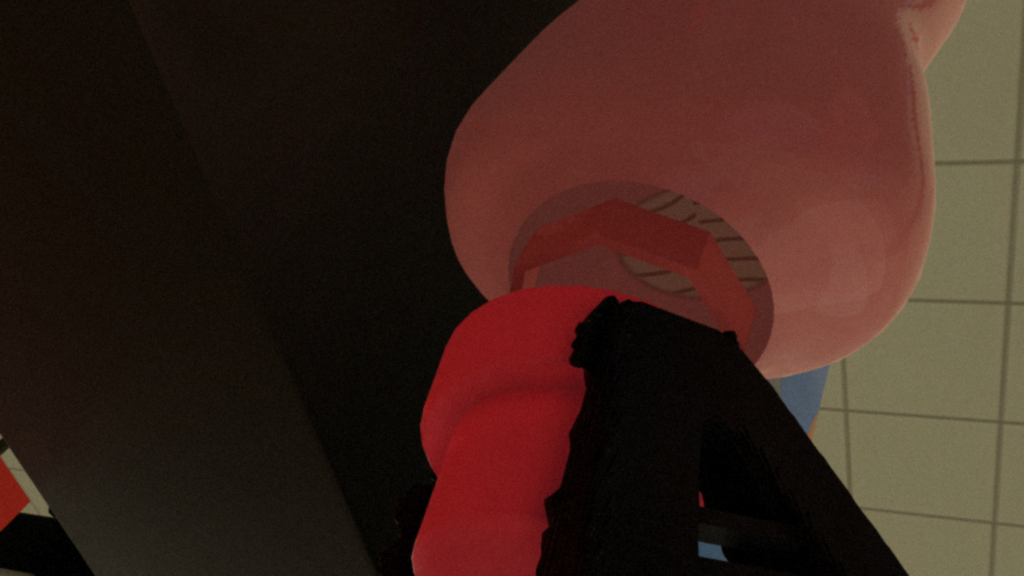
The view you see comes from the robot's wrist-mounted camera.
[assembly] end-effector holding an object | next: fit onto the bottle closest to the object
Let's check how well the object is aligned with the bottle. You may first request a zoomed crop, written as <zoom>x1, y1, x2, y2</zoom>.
<zoom>370, 96, 850, 576</zoom>
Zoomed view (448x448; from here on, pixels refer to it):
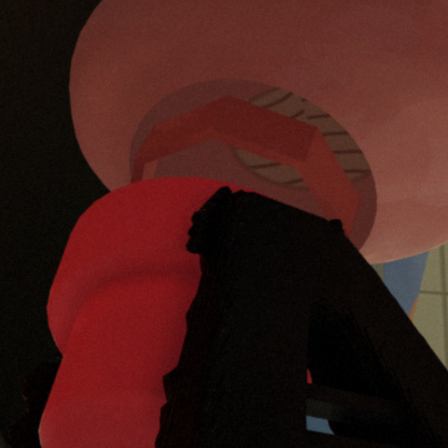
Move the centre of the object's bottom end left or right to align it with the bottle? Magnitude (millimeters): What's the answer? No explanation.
0.0 mm
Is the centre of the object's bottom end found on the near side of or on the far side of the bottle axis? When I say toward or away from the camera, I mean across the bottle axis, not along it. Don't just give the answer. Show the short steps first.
Leading end at x=204, y=283, bottle at x=229, y=228
Gap along the axis ≈ 6.4 mm
Pushed straight on, it lands at x=218, y=251
Its miss has a component of 25.3 px to the far side
Scale that way ≈ 5.55 px/mm
Offset = 25.3 / 5.55 = 4.6 mm
=> far side
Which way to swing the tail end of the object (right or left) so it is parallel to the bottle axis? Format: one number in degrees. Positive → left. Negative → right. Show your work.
Leading end at x=204, y=283
10 mm back along its center line: x=189, y=345
If it were straight, that would be at x=179, y=338
The difference has a component of 11.8 px right
At about 8.4 px/mm, that's 11.8 / 8.4 = 1.4 mm
Its tail end leans asin(1.4 / 10) = 8° that way, so its leading end points left
=> +8
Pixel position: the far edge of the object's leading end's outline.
x=169, y=360
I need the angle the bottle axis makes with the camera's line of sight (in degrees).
43
